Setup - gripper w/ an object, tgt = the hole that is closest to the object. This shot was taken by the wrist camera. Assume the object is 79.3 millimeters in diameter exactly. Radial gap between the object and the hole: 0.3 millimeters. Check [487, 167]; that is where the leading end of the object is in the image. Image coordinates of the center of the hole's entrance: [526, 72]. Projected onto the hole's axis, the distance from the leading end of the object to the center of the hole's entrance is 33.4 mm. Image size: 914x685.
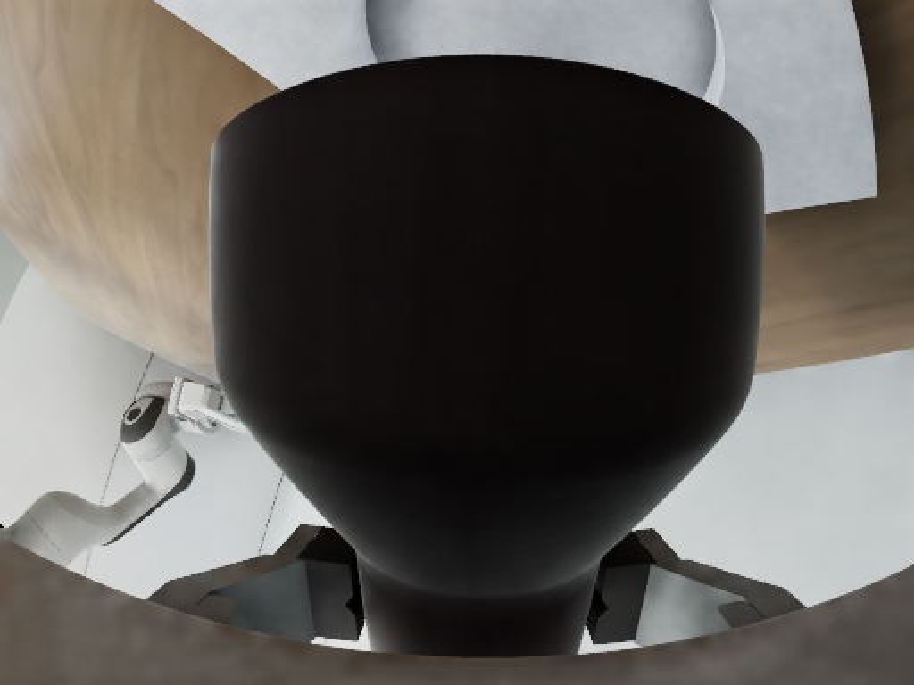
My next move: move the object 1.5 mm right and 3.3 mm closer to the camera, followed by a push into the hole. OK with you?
No. That move goes the wrong way. Tilt the object's tail end 16.5° left and 30.6° closer to the camera, pivoting on its leading end. Move the object 1.5 mm right and 3.3 mm farther from the camera. Then push it straight in.
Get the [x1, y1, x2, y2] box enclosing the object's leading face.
[214, 52, 762, 201]
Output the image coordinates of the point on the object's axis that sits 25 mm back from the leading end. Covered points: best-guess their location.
[485, 328]
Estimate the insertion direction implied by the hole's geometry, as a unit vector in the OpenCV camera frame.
[0.26, -0.90, 0.35]
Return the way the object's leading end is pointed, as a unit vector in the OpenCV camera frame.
[0.01, -0.98, -0.18]
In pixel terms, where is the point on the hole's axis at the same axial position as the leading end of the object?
[492, 183]
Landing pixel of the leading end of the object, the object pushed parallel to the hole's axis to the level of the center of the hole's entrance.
[523, 58]
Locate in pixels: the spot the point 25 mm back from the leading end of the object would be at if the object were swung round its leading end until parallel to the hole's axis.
[442, 308]
